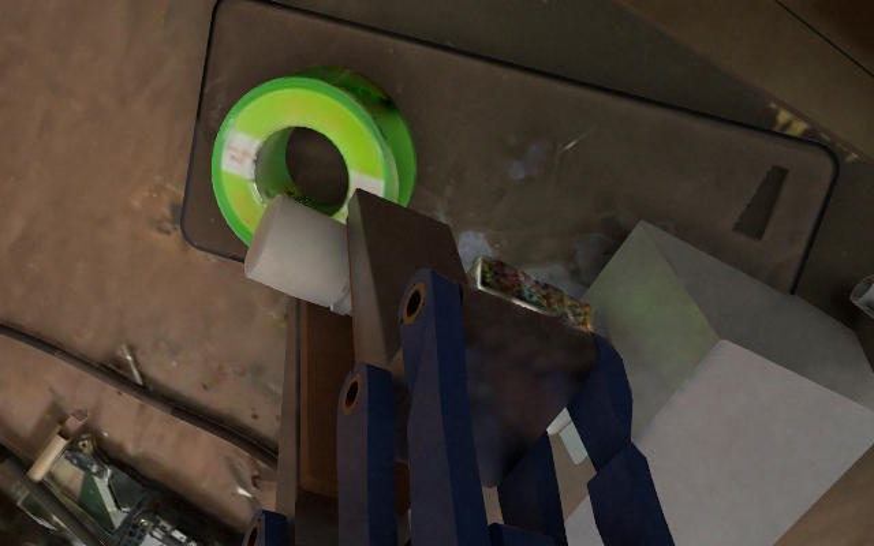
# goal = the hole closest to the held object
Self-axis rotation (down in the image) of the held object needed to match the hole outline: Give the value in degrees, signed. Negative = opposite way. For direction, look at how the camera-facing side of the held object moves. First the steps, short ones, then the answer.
Across its leading end, its midline runs from [552, 394] to [599, 351]
Matched to the hole, that would run from [554, 402] to [597, 342]
So it's rolled about 17° down in the image
Answer: -17
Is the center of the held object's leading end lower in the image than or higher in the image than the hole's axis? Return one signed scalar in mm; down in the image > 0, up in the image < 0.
-2.2
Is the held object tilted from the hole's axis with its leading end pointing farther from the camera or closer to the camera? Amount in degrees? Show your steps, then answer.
Leading end at [575, 373]
50 mm back along its center line: [373, 289]
If it were straight, that would be at [378, 288]
The difference has a component of 5.2 px farther from the camera
At about 1.63 px/mm, that's 5.2 / 1.63 = 3.2 mm
Its rear end leans asin(3.2 / 50) = 4° that way, so its leading end points closer to the camera
Answer: closer, 4°
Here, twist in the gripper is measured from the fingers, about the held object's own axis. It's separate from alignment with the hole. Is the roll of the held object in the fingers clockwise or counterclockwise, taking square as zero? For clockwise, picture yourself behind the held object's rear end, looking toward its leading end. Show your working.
Across its leading end, its midline runs from [552, 394] to [599, 351]
Square in the fingers, that would run from [553, 400] to [598, 345]
So it's rolled about 11° clockwise
Answer: clockwise
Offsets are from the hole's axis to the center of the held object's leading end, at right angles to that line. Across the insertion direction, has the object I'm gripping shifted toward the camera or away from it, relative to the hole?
It has shifted away from the camera.
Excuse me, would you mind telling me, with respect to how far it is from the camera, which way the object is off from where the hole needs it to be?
Too far from the camera
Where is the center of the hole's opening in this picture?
[584, 388]
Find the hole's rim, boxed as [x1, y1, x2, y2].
[540, 314, 632, 464]
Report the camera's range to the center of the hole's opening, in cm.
20.9 cm
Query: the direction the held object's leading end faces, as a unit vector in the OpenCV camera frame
[0.87, 0.38, 0.32]
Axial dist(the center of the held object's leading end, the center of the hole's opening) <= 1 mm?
yes
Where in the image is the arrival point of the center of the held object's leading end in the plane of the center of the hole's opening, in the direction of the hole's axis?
[579, 374]
